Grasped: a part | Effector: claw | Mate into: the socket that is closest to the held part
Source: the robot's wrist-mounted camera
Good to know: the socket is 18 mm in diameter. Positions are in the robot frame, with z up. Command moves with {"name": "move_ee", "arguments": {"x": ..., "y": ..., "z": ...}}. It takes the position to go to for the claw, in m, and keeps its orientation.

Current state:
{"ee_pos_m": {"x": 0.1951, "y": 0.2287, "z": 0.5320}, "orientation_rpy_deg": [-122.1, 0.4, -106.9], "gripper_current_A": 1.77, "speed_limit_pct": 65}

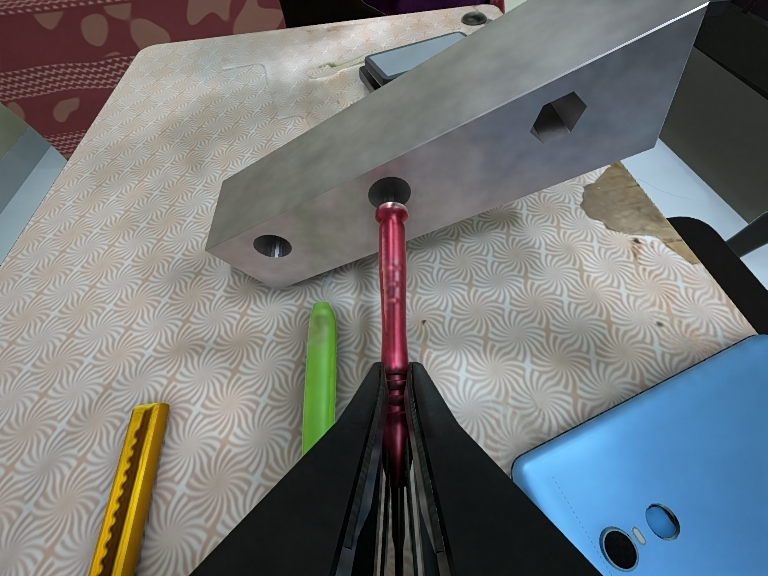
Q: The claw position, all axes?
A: {"x": 0.1951, "y": 0.2287, "z": 0.5320}
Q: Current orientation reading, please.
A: [-122.1, 0.4, -106.9]
